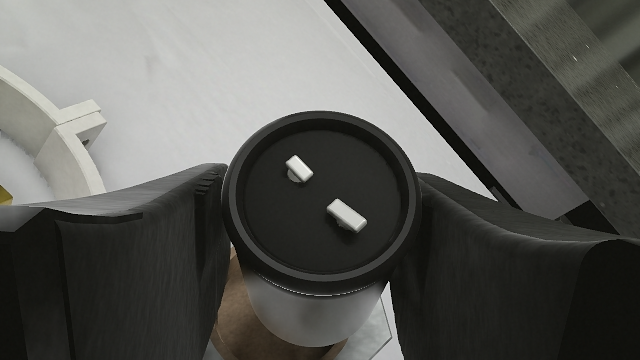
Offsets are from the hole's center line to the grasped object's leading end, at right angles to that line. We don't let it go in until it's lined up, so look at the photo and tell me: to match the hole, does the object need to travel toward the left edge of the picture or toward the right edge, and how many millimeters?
Toward the left edge, 7 mm
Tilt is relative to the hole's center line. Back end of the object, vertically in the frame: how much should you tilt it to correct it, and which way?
2°, down
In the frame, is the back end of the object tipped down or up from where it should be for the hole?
up
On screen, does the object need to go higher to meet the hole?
No
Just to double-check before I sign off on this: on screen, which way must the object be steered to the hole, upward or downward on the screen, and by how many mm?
Downward, 2 mm
